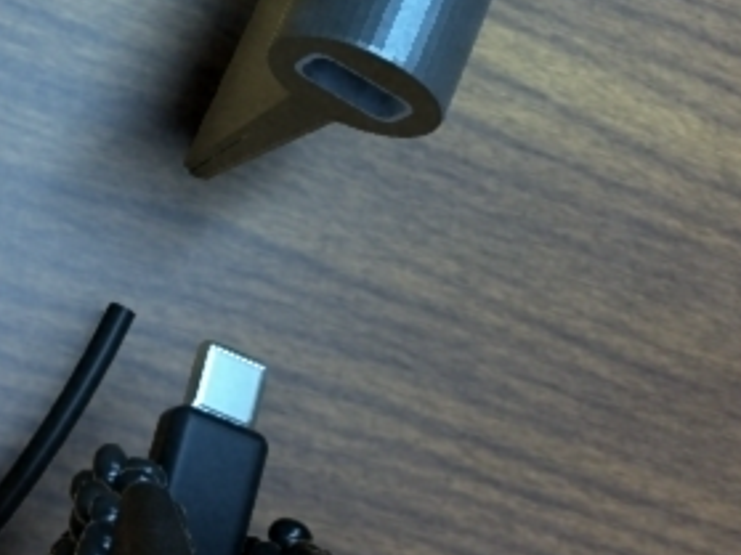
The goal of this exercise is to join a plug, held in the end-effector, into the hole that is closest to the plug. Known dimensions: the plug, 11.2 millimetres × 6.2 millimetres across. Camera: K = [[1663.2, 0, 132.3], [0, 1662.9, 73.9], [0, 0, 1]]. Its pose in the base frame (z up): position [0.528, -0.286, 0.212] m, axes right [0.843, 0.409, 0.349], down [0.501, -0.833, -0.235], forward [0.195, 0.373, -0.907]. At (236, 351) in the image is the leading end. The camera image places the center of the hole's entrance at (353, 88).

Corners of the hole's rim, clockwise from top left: (295, 70), (321, 53), (412, 107), (383, 121)
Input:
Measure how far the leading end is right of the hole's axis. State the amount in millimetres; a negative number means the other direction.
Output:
-0.4
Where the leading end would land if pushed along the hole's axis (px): (352, 81)
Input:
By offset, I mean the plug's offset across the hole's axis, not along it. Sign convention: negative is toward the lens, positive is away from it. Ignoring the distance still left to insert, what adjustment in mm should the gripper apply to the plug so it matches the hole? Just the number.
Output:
1.8
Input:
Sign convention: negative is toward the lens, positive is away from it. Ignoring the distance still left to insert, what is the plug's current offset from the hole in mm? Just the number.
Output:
-1.8
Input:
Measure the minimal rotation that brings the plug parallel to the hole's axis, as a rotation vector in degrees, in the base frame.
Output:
[4, 0, -7]
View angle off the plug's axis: 73°
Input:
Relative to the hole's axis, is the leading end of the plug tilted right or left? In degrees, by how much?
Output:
8° left
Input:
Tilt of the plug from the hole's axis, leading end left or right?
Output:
Left
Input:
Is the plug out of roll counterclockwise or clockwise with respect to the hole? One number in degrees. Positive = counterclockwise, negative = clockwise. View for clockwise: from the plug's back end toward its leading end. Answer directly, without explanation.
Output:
-2
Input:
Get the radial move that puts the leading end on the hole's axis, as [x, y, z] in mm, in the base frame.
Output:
[1.0, 0.0, -1.6]
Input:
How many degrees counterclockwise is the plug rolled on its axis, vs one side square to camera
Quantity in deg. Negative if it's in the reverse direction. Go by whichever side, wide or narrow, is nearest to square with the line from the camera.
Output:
-22
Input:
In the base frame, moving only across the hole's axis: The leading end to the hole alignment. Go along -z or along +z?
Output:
-z
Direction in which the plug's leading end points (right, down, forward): [0.28, -0.86, 0.42]
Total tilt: 8°
